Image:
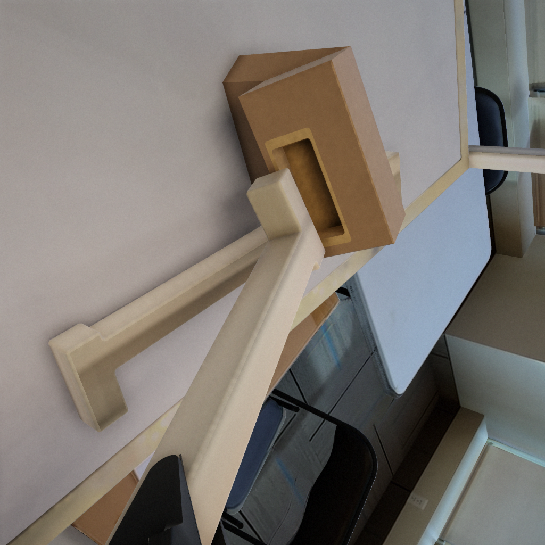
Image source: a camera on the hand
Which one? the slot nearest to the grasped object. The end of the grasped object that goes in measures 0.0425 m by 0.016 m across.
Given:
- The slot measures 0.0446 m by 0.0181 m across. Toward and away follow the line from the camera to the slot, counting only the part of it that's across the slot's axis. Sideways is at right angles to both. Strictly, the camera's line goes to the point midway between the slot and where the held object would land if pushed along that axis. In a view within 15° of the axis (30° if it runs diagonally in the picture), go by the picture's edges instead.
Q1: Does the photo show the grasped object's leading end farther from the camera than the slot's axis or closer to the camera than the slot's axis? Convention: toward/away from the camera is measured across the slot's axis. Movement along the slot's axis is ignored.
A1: Farther
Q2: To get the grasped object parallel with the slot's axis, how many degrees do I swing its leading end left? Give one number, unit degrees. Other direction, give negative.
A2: -6
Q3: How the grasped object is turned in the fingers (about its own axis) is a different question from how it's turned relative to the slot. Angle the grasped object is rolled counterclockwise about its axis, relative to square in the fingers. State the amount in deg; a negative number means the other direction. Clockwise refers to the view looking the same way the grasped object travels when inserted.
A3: -1
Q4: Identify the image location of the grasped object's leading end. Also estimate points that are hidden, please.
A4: [291, 215]
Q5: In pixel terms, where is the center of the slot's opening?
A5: [308, 192]
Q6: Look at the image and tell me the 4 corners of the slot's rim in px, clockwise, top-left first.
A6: [271, 150], [309, 137], [345, 234], [308, 242]
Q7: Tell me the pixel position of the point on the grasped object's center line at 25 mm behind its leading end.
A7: [277, 243]
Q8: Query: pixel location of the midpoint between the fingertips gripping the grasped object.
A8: [190, 479]
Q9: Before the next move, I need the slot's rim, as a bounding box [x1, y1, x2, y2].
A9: [271, 137, 345, 242]
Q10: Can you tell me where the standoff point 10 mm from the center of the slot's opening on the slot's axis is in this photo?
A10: [301, 201]
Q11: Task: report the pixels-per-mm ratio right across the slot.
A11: 2.3
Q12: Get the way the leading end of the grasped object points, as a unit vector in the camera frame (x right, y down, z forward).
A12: [0.25, -0.53, 0.81]
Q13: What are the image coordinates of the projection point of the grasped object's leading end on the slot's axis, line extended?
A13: [306, 195]
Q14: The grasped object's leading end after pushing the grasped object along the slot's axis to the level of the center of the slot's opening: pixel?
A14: [294, 212]
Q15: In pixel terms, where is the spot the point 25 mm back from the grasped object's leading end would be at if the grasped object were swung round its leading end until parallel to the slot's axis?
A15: [271, 241]
